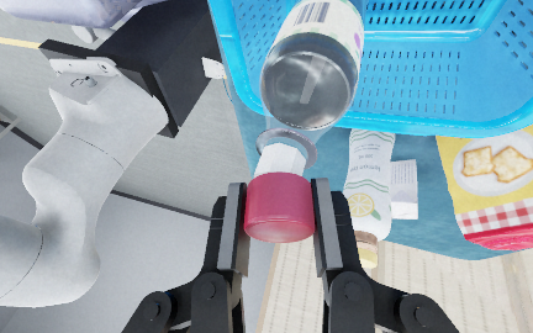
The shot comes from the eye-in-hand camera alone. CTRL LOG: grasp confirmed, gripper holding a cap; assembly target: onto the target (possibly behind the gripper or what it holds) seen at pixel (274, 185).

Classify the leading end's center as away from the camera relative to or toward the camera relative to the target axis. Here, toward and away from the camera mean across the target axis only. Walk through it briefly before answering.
Leading end at (279, 190), target at (274, 185)
Gap along the axis ≈ 5.1 mm
Pushed straight on, it lands at (282, 181)
Its miss has a component of 6.3 px toward the camera
Scale that way ≈ 0.98 px/mm
Offset = 6.3 / 0.98 = 6.4 mm
Answer: toward

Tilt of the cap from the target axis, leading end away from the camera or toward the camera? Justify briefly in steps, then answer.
Leading end at (279, 190)
20 mm back along its center line: (279, 231)
If it were straight, that would be at (267, 230)
The difference has a component of 1.2 px toward the camera
At about 0.68 px/mm, that's 1.2 / 0.68 = 1.8 mm
Its rear end leans asin(1.8 / 20) = 5° that way, so its leading end points away from the camera
Answer: away

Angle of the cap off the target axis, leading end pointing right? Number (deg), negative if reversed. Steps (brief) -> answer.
Leading end at (279, 190)
20 mm back along its center line: (279, 231)
If it were straight, that would be at (267, 230)
The difference has a component of 11.7 px right
At about 2.39 px/mm, that's 11.7 / 2.39 = 4.9 mm
Its rear end leans asin(4.9 / 20) = 14° that way, so its leading end points left
Answer: -14

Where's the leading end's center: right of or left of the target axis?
right

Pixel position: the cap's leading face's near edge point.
(284, 172)

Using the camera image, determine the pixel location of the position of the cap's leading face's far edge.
(275, 204)

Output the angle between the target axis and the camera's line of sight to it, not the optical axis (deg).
62

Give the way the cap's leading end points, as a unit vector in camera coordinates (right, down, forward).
[0.04, -0.86, 0.51]

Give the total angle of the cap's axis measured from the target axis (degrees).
15
